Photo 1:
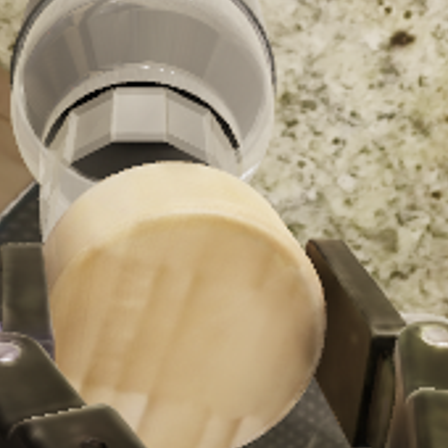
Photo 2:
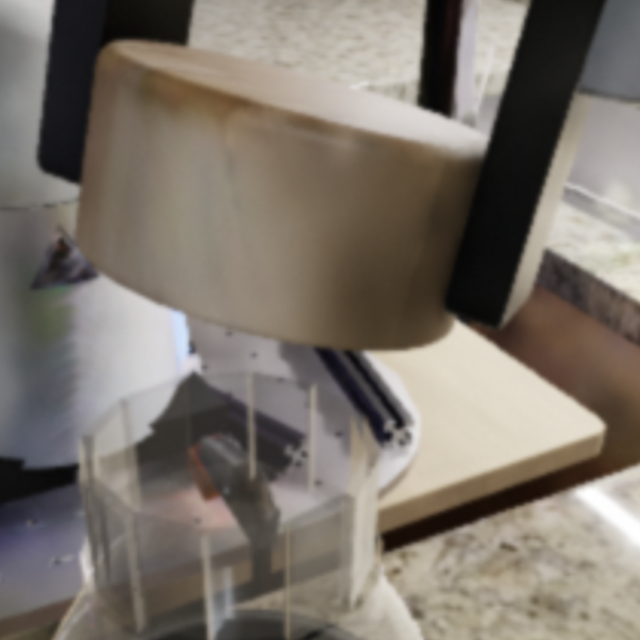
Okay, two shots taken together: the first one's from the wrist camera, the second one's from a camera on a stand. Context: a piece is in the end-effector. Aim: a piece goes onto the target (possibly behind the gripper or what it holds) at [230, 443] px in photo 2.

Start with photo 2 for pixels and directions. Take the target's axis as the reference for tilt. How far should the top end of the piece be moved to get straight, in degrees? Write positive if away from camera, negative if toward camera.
-8°
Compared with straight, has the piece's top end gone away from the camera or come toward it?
Away
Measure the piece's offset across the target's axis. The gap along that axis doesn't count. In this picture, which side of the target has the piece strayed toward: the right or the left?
It has strayed toward the right.
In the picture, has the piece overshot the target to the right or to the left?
It has overshot to the right.
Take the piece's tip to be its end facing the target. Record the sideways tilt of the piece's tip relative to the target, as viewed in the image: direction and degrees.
Left, 13°
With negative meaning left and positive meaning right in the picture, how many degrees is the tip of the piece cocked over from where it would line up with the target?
-13°
